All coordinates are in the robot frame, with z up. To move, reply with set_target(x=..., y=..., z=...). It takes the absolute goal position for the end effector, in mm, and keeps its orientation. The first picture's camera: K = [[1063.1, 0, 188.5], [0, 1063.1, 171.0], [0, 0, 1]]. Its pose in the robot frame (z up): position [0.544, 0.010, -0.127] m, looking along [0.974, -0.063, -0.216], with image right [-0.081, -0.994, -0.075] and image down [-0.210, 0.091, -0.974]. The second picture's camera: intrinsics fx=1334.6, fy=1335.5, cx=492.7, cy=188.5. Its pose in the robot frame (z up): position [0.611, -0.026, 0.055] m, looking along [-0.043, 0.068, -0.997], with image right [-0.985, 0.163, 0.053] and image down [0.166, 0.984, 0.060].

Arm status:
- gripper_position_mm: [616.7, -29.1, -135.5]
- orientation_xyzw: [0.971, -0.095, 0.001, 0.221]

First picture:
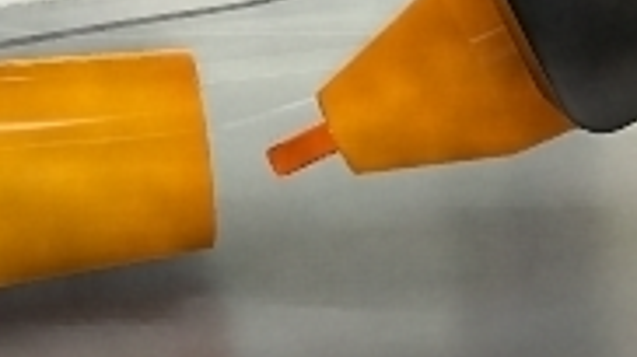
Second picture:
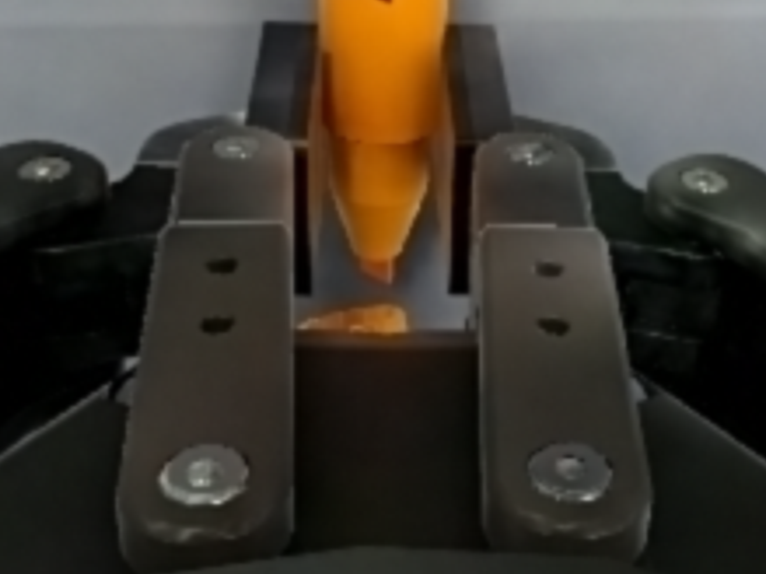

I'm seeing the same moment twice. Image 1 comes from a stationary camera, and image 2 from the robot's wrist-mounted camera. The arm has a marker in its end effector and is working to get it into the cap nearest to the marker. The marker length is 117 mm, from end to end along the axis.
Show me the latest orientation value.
[0.971, -0.095, 0.001, 0.221]

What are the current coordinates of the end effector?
[616.7, -29.1, -135.5]
